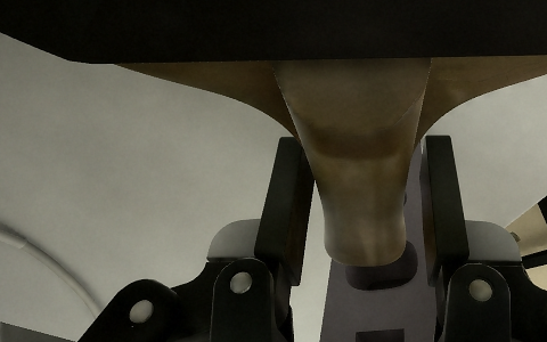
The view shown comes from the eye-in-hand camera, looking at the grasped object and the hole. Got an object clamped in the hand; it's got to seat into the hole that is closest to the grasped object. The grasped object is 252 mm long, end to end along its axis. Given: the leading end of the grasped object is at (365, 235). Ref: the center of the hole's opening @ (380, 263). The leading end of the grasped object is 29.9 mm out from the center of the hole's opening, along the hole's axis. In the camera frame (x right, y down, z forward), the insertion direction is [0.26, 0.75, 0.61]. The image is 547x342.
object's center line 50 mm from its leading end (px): (361, 177)
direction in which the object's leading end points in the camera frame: [0.03, 0.50, 0.87]
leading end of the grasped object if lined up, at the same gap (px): (365, 221)
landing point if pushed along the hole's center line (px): (381, 277)

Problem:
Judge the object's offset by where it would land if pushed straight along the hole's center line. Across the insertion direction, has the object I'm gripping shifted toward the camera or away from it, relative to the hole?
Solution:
It has shifted toward the camera.

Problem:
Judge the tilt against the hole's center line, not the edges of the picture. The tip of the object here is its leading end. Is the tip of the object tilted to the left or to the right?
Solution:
The tip is tilted to the left.

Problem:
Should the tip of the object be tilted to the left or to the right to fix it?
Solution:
The tip should be tilted to the right.

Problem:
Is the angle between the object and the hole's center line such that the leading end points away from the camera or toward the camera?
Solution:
away

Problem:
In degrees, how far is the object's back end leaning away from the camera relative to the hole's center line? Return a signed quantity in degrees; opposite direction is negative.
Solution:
-24
